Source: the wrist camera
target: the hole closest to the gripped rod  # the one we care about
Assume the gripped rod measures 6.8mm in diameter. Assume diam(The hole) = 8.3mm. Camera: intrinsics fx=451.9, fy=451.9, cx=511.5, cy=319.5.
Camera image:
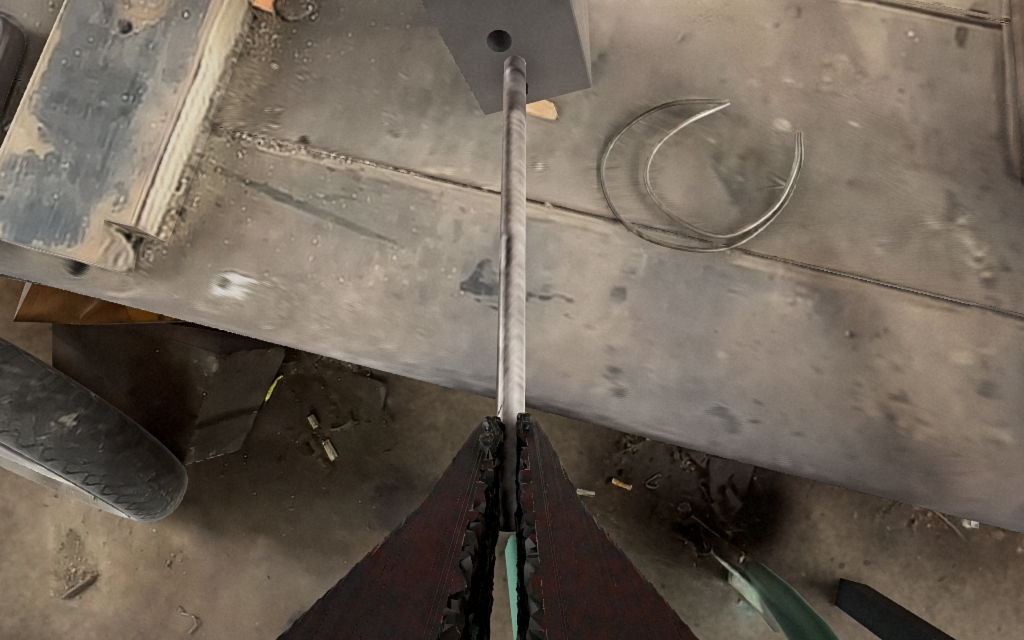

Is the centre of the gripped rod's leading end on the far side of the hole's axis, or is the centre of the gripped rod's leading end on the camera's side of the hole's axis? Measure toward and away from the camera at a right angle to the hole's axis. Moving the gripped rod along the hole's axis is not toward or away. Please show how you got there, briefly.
Leading end at (515, 64), hole at (499, 41)
Gap along the axis ≈ 15.2 mm
Pushed straight in, it lands at (515, 28)
Its miss has a component of 13.7 px towards the camera
Scale that way ≈ 2.83 px/mm
Offset = 13.7 / 2.83 = 4.8 mm
Final answer: camera's side
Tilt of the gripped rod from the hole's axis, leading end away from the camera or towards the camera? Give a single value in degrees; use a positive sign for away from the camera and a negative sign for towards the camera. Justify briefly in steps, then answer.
If it were straight, the gripped rod would be seen about 42° from end-on
It's seen about 41° from end-on
Its back end leans 42 - 41 = 1° towards the camera, so its leading end points away from the camera
Final answer: 1
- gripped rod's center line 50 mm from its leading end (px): (513, 203)
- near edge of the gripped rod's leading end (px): (515, 55)
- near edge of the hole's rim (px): (499, 29)
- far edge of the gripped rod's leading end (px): (514, 74)
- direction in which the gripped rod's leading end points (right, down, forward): [0.01, -0.94, 0.34]
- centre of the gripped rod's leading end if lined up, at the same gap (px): (498, 77)
